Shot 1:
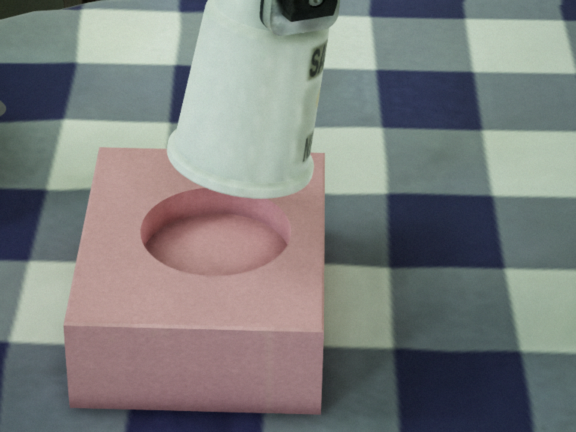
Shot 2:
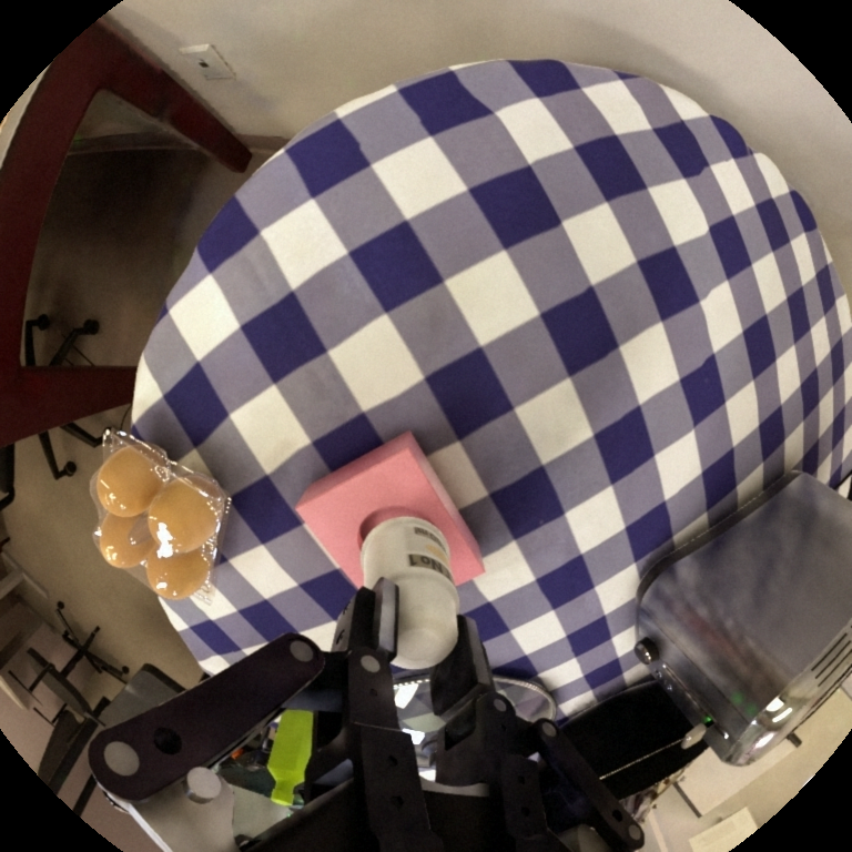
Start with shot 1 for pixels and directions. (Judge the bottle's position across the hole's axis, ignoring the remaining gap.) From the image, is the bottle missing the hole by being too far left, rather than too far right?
No
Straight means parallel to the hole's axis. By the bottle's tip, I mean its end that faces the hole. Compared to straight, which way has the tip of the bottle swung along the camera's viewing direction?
Toward the camera
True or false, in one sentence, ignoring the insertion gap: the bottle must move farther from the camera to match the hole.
False, it must not move farther from the camera.
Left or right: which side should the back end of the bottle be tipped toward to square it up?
Left
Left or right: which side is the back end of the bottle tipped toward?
Right
